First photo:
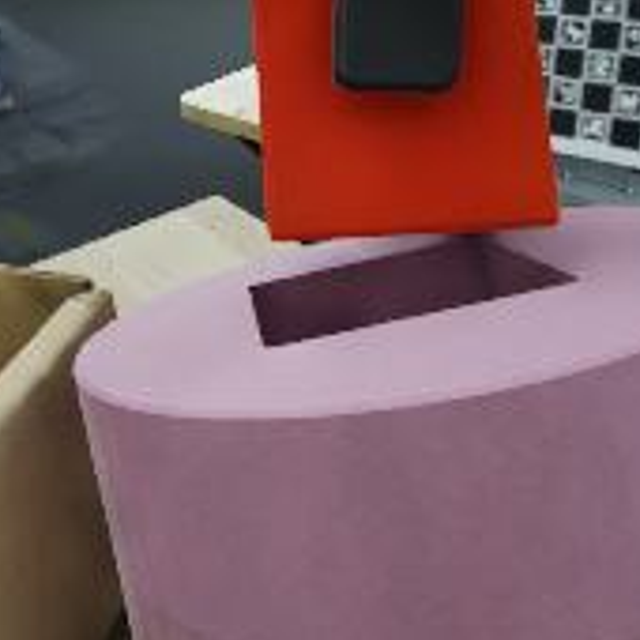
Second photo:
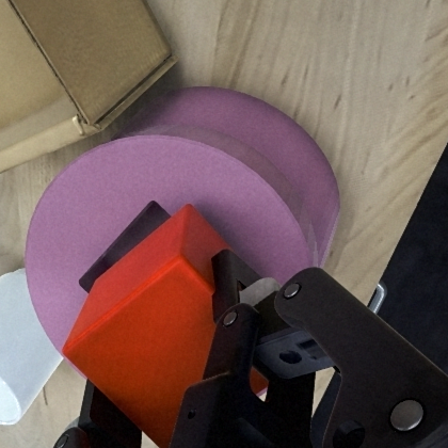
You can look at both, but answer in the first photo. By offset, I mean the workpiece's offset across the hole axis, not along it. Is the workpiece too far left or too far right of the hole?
right
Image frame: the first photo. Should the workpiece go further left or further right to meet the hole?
left
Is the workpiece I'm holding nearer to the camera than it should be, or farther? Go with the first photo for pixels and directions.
It's farther than it should be.
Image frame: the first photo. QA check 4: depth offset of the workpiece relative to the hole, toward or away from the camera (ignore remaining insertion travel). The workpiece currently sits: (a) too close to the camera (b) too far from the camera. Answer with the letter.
b
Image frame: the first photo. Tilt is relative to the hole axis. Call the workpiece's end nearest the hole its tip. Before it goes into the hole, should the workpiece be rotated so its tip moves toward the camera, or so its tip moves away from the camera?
It should be rotated so its tip moves away from the camera.
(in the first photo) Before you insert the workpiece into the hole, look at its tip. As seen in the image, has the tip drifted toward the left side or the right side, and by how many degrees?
The left side, 7.8 degrees
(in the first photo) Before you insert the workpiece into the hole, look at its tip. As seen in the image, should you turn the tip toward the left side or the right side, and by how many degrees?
The right side, 7.8 degrees
